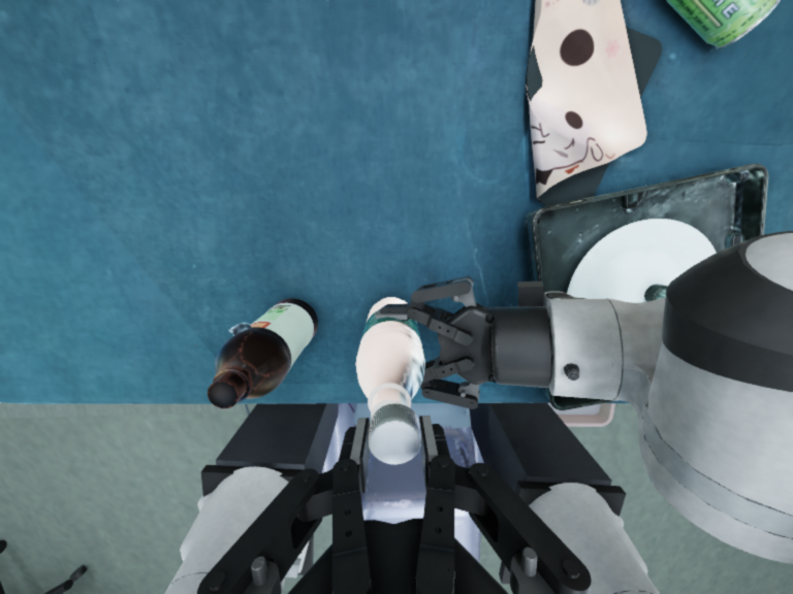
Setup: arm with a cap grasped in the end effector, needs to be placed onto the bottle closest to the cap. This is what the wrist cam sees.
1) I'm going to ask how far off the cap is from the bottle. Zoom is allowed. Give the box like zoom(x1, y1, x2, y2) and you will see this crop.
zoom(340, 370, 450, 480)
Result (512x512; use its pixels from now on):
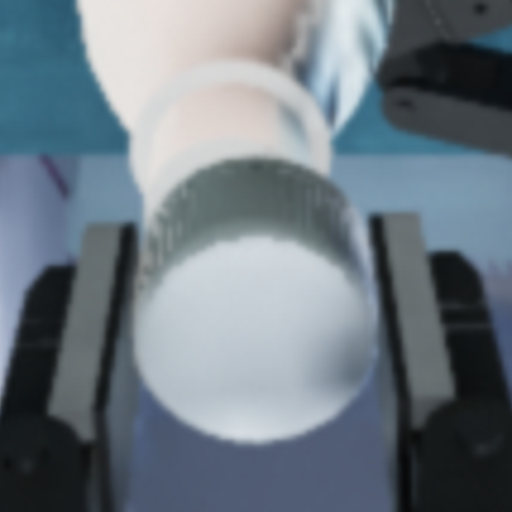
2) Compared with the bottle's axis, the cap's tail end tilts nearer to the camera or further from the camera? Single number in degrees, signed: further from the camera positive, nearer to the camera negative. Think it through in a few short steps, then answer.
Leading end at (255, 257)
10 mm back along its center line: (255, 304)
If it were straight, that would be at (255, 305)
The difference has a component of 1.2 px nearer to the camera
At about 6.45 px/mm, that's 1.2 / 6.45 = 0.2 mm
Its tail end leans asin(0.2 / 10) = 1° that way, so its leading end points further from the camera
Answer: -1
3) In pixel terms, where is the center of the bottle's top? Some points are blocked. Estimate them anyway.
(229, 213)
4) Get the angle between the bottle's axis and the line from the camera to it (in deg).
35
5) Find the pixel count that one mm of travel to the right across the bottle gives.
6.7
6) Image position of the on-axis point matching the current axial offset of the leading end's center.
(228, 259)
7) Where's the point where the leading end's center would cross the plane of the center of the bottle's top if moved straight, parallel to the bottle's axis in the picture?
(255, 211)
